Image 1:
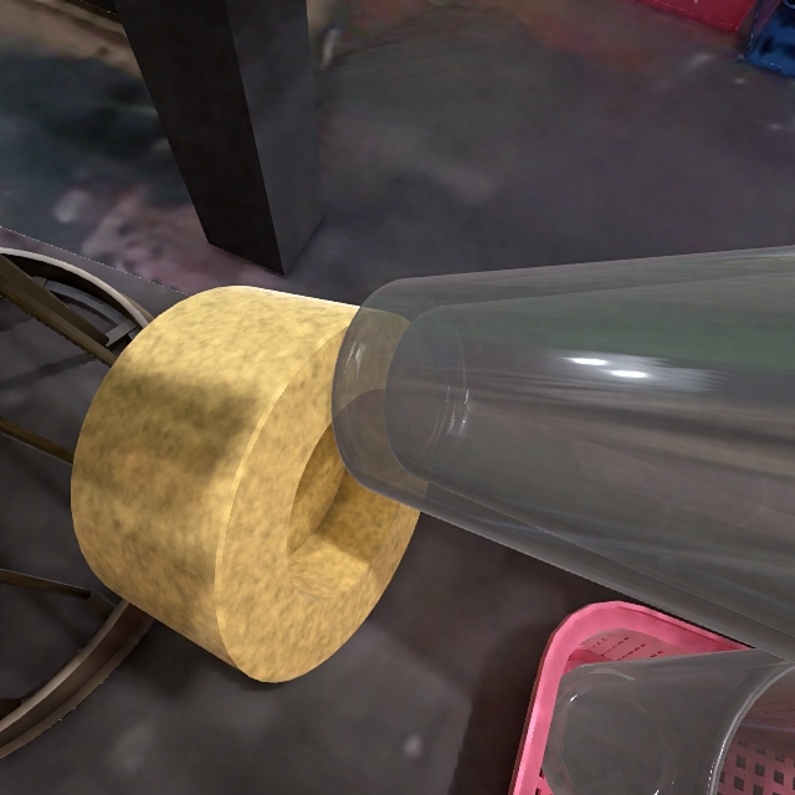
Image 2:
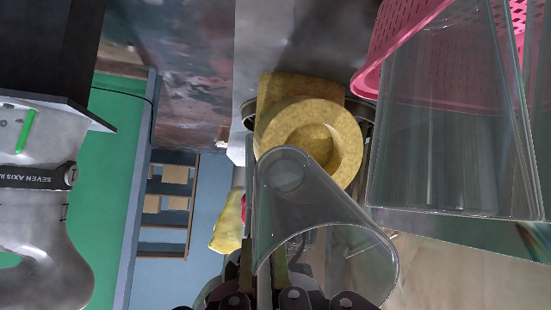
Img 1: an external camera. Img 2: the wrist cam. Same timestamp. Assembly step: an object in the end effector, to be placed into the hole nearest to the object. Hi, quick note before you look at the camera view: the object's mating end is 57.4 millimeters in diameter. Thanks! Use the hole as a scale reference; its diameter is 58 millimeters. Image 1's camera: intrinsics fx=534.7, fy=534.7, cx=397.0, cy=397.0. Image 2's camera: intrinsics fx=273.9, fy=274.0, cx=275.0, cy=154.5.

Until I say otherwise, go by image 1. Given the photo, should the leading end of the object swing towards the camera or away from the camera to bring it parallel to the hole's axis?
Towards
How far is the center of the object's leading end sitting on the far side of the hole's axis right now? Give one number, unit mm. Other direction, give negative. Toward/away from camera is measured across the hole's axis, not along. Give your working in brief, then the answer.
Image 1: leading end at [397, 386], hole at [359, 494]
Image 2: leading end at [284, 172], hole at [313, 154]
Let g be the gap along the axis, d the offset away from image 1's camera, and s the offset downward in image 1
s ≈ -29.7 mm
In image 1 it looks -0.5 mm out along the axis: 0.89 g + 0.46 d + 0.05 s = -0.5
In image 2 it looks -9.0 mm out along the axis: 0.41 g - 0.7 d + 0.58 s = -9.0
Solving: g = 5.5 mm, d = -8.5 mm
Final answer: -8.5
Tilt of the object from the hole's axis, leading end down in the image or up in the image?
Down
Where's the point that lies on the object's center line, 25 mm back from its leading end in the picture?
[487, 400]
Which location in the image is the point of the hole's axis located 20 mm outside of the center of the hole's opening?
[425, 519]
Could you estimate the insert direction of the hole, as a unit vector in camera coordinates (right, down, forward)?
[-0.86, -0.23, 0.45]
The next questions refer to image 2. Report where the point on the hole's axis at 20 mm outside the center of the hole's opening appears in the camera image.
[320, 160]
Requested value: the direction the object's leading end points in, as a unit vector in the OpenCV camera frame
[-0.14, -0.39, 0.91]
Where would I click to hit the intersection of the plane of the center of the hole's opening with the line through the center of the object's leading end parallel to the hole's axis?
[282, 170]
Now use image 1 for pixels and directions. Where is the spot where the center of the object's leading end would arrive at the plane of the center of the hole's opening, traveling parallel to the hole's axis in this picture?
[378, 382]
